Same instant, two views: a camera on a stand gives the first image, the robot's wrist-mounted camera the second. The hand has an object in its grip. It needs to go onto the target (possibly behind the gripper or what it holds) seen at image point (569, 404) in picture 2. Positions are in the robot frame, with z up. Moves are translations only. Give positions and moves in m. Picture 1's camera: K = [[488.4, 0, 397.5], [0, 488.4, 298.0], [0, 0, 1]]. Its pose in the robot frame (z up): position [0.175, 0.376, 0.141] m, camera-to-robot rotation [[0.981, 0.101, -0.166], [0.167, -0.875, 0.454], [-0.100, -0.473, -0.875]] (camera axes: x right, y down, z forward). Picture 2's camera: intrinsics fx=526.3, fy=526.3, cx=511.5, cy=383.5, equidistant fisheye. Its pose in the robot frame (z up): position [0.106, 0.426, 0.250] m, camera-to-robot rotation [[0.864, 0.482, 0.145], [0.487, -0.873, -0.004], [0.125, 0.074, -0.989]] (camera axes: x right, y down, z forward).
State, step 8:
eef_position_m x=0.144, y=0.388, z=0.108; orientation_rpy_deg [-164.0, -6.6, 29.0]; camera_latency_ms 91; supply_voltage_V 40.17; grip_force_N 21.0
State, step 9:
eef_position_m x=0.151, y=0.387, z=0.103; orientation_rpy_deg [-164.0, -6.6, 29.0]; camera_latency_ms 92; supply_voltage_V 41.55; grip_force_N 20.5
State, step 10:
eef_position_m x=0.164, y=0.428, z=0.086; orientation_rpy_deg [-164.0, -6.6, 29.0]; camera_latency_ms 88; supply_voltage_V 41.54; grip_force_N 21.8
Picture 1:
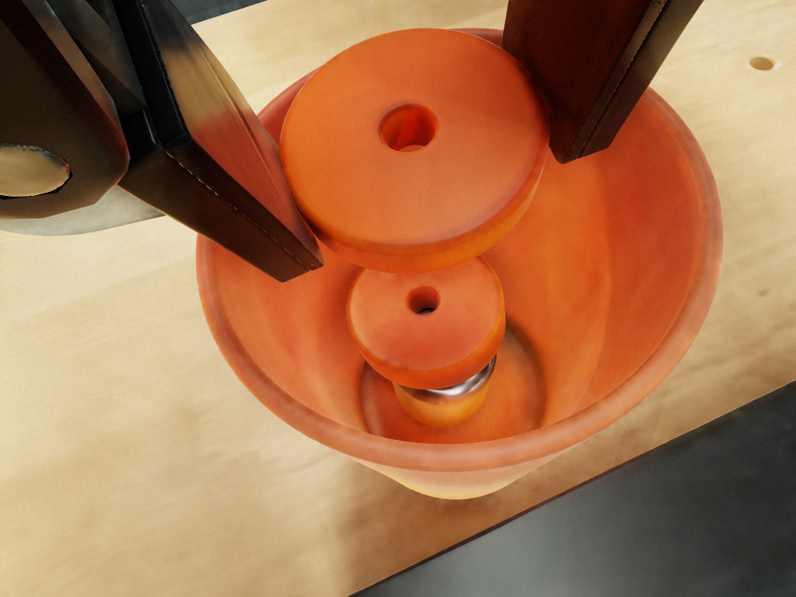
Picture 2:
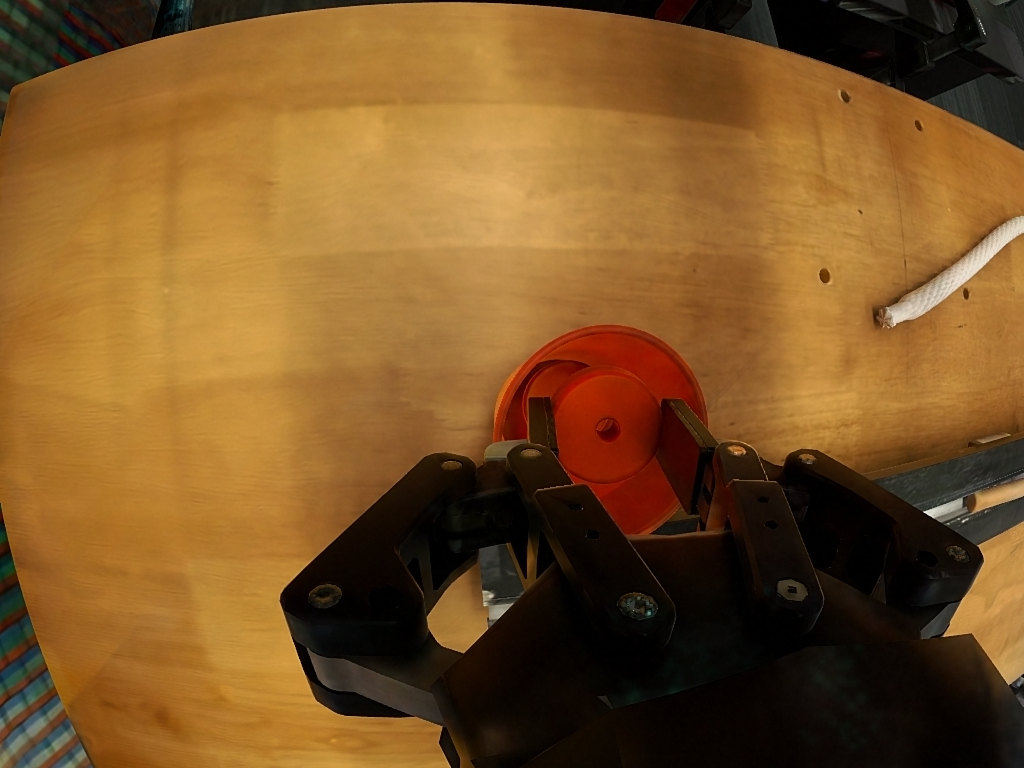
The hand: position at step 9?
x=0.151, y=0.387, z=0.103
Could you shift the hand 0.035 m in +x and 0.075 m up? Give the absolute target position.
x=0.199, y=0.428, z=0.161
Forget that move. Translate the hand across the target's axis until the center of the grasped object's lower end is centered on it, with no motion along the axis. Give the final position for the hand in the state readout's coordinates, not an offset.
x=0.163, y=0.428, z=0.086
